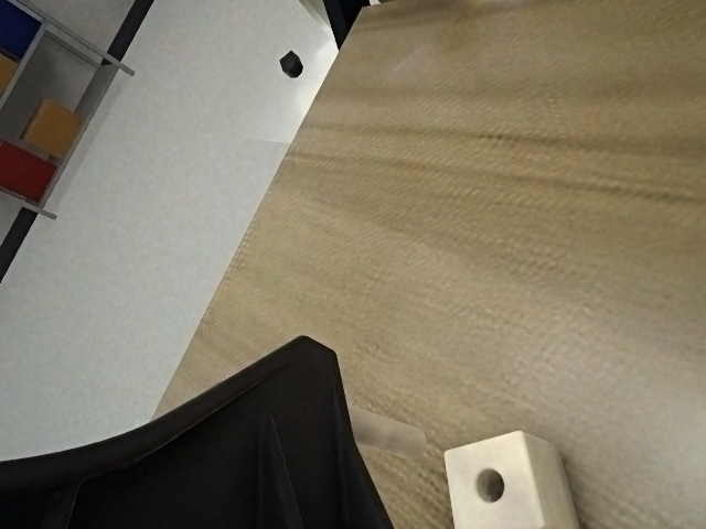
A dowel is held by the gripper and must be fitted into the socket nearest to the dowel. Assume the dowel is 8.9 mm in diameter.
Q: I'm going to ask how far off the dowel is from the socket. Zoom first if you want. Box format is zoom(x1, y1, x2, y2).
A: zoom(340, 279, 590, 529)
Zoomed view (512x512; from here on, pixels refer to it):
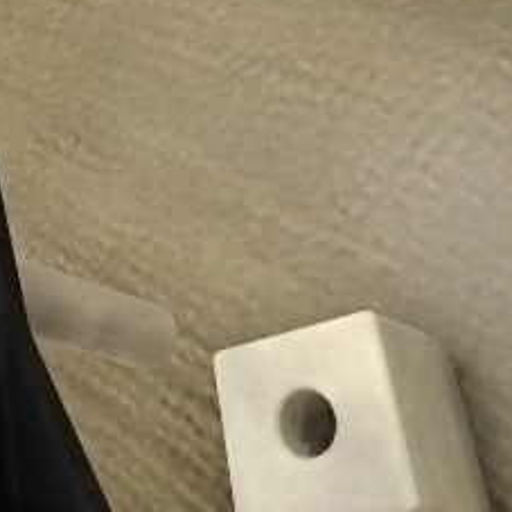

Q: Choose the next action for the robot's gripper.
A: Swing the dowel's rear end 4° closer to the camera, pivoting on its leading end. Move the dowel 0.6 cm down in the image and 0.7 cm closer to the camera. Then push it straight in.
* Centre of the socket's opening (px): x=304, y=422
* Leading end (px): x=153, y=337
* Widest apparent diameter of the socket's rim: 71 px
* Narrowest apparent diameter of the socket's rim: 59 px
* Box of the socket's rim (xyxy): [275, 387, 334, 458]
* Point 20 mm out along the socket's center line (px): x=234, y=405
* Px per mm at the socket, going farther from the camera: 5.9
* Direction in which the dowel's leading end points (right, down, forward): [0.70, 0.39, 0.60]
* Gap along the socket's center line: 3.3 cm
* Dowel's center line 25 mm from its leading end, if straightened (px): x=38, y=303
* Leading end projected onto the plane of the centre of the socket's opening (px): x=274, y=373
